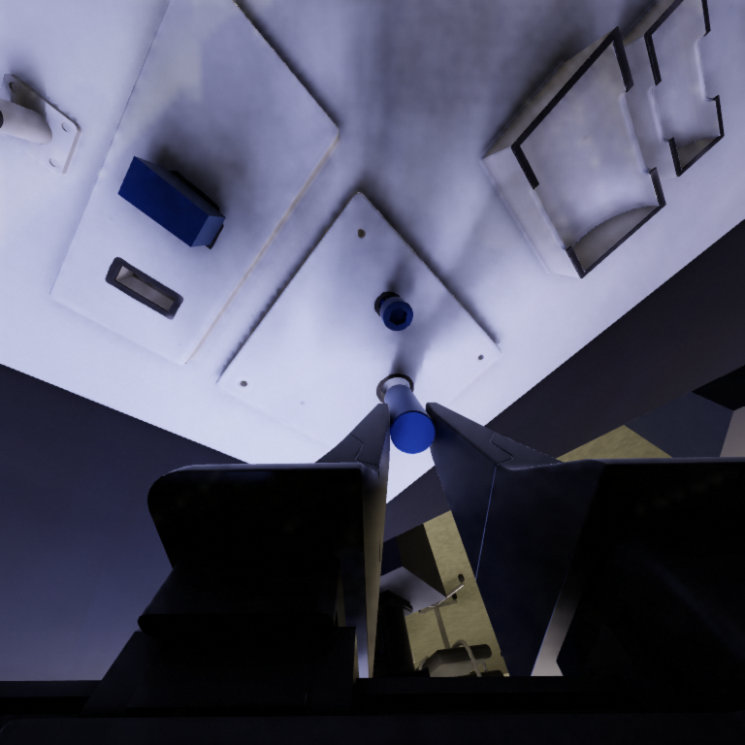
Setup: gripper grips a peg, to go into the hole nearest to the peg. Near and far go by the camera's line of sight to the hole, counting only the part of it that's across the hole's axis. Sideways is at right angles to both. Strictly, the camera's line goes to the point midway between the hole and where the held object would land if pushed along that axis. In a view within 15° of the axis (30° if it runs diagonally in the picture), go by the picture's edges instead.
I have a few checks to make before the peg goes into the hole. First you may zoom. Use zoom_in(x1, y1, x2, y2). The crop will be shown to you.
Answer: zoom_in(360, 350, 520, 510)
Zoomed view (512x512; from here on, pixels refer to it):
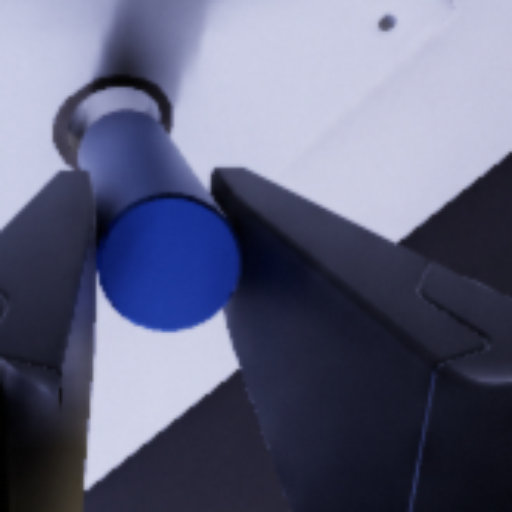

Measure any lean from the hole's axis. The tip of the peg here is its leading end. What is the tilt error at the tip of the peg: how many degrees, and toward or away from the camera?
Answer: 24° away from the camera

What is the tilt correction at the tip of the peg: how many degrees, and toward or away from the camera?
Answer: 24° toward the camera

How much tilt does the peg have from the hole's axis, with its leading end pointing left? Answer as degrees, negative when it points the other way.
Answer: 0

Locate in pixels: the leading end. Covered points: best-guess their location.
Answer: [125, 155]

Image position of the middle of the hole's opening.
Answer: [114, 128]

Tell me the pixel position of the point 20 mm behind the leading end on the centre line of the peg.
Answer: [138, 188]

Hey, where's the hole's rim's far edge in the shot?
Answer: [129, 163]

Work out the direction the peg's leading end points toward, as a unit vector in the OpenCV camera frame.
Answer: [0.01, -0.14, 0.99]

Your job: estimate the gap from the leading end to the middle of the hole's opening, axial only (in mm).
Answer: 8.0 mm

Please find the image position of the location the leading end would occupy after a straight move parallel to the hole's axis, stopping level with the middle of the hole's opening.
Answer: [114, 129]
